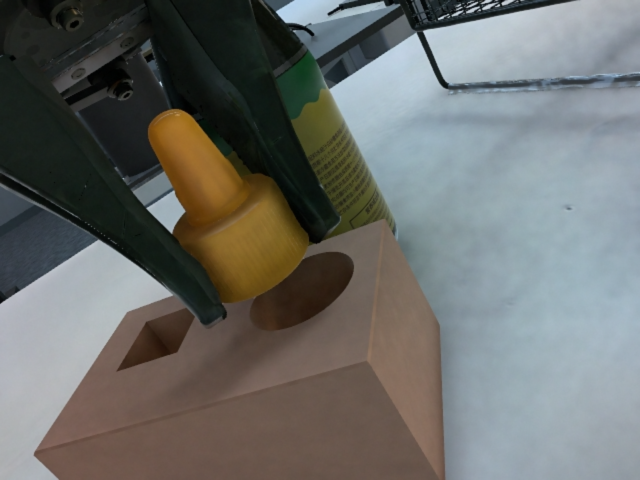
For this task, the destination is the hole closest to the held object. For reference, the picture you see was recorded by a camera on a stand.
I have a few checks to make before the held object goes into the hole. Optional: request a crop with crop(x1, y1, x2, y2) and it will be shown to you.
crop(100, 130, 440, 470)
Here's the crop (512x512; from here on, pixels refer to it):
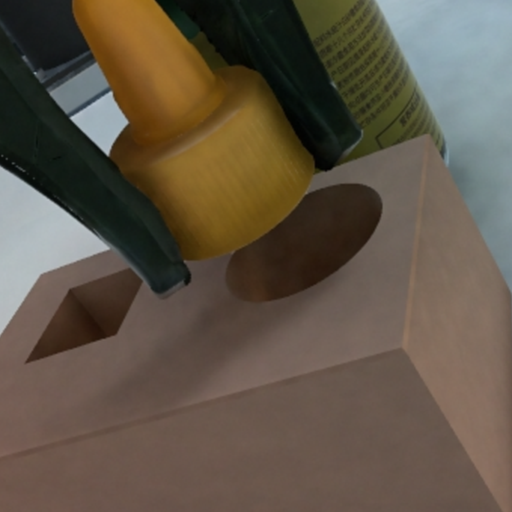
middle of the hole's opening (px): (302, 239)
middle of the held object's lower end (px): (238, 200)
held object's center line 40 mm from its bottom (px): (114, 11)
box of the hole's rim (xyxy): [225, 183, 382, 301]
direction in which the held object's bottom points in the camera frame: [0.44, 0.76, 0.48]
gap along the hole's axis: 11.4 mm
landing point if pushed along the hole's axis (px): (269, 248)
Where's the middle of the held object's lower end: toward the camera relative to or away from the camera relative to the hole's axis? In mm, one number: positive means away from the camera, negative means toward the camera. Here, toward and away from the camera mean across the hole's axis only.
3.8
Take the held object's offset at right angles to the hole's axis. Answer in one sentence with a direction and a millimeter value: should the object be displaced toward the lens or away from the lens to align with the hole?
It should be displaced 3.8 mm toward the lens.
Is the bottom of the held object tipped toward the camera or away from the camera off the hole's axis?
away
